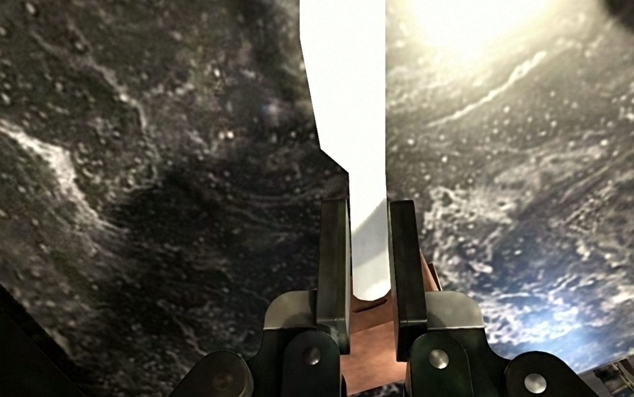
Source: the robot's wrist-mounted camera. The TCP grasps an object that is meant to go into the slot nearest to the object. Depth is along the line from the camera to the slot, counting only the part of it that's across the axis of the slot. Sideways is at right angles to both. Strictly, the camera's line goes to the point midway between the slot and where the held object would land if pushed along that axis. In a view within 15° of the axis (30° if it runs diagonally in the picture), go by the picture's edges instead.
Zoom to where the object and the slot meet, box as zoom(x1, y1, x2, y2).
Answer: zoom(280, 230, 430, 380)
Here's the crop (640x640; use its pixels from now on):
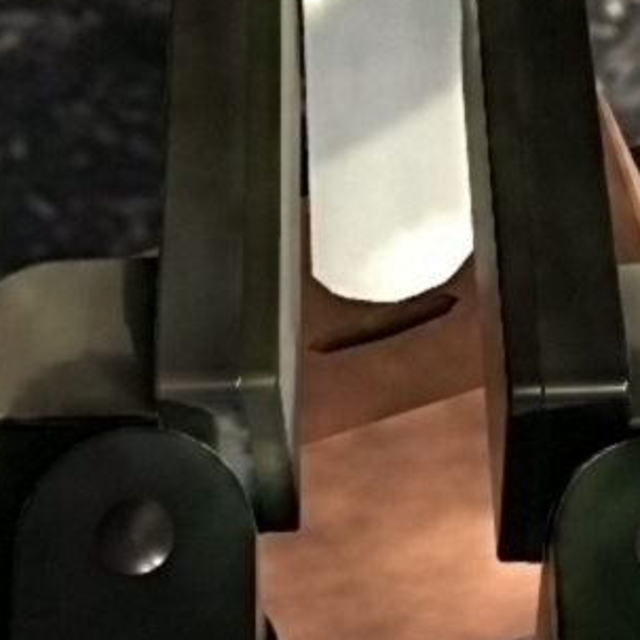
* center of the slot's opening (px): (383, 325)
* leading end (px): (396, 292)
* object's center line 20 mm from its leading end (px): (385, 169)
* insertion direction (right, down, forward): [0.39, 0.64, 0.66]
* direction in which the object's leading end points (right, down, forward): [0.13, 0.61, 0.78]
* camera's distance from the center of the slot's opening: 19.3 cm
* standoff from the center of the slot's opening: 8 mm
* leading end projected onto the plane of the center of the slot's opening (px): (426, 339)
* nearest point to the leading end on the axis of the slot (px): (353, 278)
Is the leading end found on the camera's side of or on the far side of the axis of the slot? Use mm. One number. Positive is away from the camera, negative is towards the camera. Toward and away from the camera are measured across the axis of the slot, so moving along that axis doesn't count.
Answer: -4
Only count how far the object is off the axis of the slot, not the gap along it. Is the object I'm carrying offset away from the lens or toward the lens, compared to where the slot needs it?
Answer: It's offset toward the lens.
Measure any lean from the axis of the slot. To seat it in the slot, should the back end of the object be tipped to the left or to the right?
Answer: left
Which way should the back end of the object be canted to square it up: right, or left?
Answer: It should be canted left.
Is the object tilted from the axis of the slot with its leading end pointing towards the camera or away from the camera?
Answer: away
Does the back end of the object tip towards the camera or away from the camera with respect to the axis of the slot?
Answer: towards
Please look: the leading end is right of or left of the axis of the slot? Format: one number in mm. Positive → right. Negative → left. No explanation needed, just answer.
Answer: 2
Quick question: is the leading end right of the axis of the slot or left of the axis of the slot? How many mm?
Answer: 2 mm right
